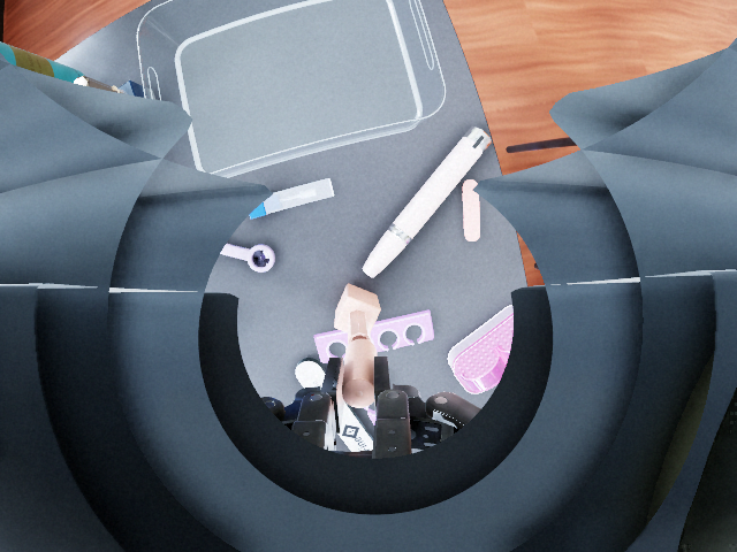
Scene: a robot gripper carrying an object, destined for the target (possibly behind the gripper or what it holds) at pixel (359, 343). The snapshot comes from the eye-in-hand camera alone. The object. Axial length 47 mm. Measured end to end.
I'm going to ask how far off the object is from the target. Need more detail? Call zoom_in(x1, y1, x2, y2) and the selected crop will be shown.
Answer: zoom_in(330, 320, 450, 440)
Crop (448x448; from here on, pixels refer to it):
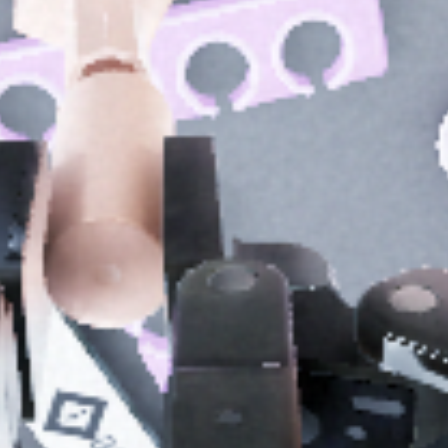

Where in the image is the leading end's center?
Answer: (115, 123)

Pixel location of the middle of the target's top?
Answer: (109, 87)

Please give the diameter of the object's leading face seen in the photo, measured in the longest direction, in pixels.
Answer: 116 px

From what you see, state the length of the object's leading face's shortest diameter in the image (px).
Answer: 103 px

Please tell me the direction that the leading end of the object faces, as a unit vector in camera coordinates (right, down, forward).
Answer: [0.01, -0.22, 0.97]

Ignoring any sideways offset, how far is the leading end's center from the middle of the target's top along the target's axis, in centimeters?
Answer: 0.45 cm

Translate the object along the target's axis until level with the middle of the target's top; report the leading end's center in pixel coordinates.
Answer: (114, 112)

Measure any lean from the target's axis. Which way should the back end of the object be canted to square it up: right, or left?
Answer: It should be canted right.

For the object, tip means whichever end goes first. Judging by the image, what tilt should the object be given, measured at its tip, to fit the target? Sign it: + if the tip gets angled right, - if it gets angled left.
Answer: -3.6°

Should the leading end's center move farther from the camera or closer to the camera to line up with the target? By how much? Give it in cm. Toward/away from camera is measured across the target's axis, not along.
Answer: closer, 0.44 cm

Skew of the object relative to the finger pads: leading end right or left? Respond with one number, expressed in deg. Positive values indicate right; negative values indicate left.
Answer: -0.5
